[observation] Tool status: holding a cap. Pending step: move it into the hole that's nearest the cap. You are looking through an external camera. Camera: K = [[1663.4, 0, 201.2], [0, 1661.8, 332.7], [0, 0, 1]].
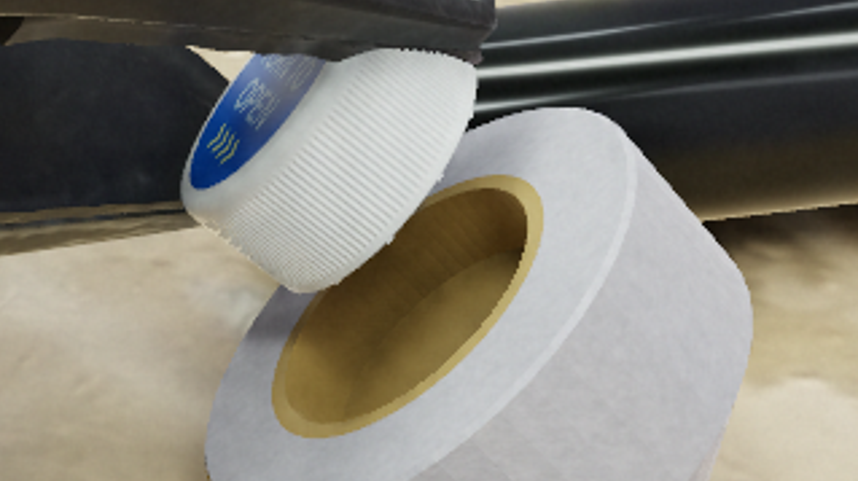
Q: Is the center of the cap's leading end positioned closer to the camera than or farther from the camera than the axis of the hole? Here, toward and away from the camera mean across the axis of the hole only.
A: farther
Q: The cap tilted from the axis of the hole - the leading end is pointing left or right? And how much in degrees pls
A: right, 8°
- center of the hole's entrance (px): (401, 302)
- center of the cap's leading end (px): (377, 175)
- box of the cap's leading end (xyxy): [283, 57, 479, 294]
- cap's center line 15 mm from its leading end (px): (268, 91)
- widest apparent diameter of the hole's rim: 309 px
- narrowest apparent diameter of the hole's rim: 136 px
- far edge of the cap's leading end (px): (343, 143)
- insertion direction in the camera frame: [0.67, 0.64, 0.37]
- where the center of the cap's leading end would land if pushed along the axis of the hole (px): (426, 227)
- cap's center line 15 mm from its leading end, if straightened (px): (283, 75)
